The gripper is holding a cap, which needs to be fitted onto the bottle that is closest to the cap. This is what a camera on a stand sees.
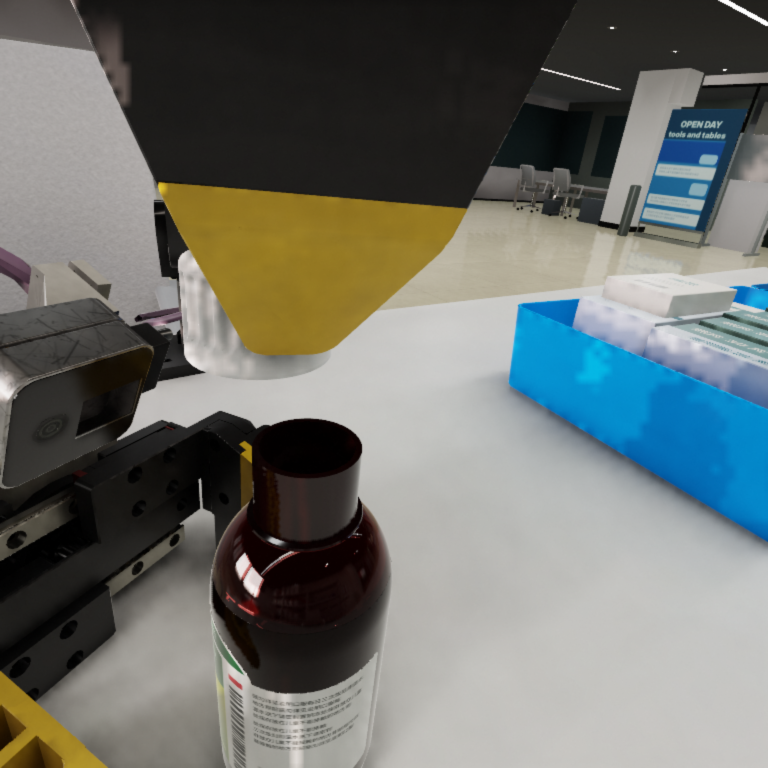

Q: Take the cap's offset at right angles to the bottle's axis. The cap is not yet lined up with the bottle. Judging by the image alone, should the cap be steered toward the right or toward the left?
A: Toward the right
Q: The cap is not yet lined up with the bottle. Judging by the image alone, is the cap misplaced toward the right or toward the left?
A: Toward the left
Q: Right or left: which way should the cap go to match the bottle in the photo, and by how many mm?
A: Right, 10.6 mm
